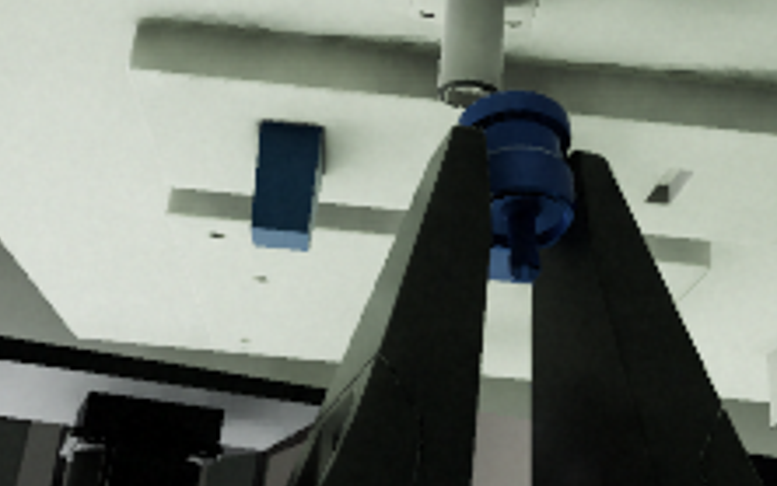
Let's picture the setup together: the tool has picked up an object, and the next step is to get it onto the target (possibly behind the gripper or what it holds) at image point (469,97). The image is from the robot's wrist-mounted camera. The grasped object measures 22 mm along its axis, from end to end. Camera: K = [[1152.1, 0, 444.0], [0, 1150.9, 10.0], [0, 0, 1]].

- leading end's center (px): [513, 125]
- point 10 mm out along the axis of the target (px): [464, 168]
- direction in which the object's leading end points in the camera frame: [-0.02, -0.70, 0.71]
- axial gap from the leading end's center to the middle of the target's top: 4 mm
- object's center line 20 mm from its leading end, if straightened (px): [506, 275]
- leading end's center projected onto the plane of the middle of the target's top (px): [514, 100]
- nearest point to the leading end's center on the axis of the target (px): [467, 122]
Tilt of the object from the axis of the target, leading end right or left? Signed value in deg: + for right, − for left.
-5
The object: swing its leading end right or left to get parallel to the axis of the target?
right
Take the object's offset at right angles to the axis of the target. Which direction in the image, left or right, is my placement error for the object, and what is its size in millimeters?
Right, 6 mm
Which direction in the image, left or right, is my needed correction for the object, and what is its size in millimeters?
Left, 6 mm
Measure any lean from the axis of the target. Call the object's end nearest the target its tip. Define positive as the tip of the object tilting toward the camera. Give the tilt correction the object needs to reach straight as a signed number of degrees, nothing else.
16
